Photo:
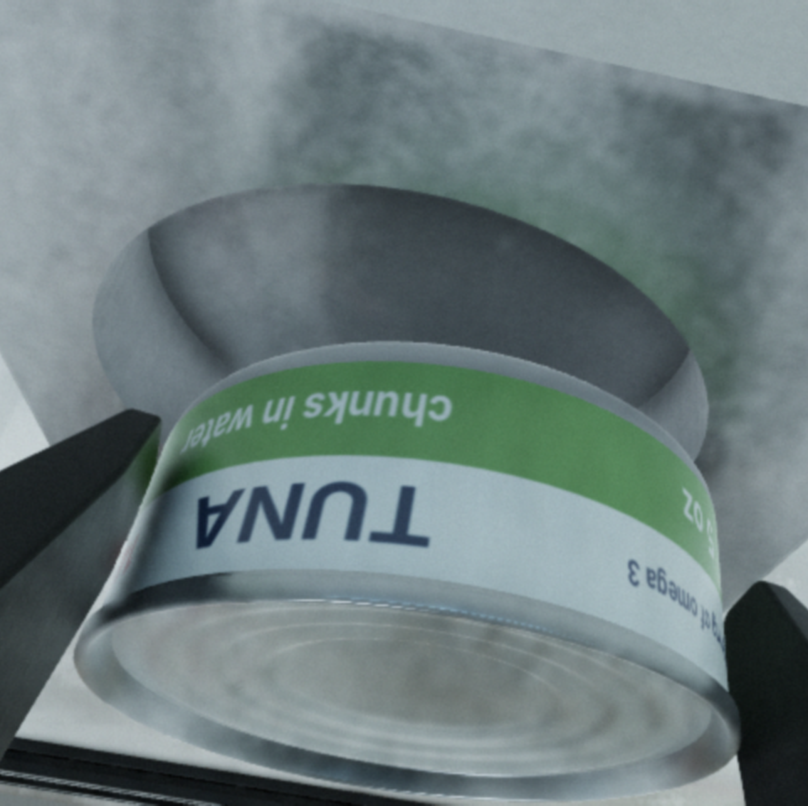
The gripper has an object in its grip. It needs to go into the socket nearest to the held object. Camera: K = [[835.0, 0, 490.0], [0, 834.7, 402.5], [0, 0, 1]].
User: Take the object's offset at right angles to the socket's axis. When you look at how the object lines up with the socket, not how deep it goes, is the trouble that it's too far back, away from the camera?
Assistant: Yes
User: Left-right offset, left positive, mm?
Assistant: -8 mm
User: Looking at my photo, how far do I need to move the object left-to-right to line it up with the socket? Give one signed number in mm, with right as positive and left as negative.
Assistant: -8 mm
